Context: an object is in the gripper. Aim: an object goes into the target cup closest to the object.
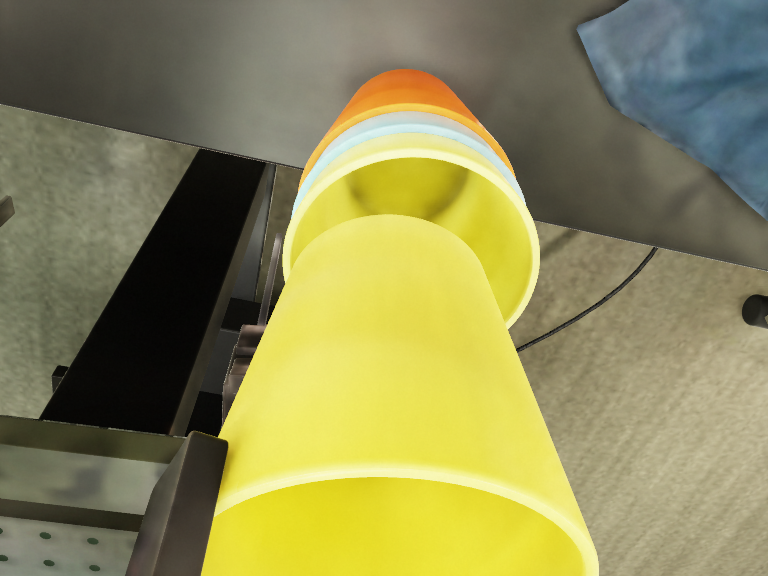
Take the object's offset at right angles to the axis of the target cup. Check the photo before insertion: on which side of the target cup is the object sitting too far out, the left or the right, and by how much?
The left, 7 mm
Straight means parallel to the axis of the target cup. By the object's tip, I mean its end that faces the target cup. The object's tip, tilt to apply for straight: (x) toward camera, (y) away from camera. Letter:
y
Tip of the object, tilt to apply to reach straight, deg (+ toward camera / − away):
-7.0°
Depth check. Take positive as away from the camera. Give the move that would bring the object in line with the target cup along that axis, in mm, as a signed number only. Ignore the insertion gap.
+3
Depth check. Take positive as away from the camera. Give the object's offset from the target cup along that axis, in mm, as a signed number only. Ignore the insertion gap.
-3
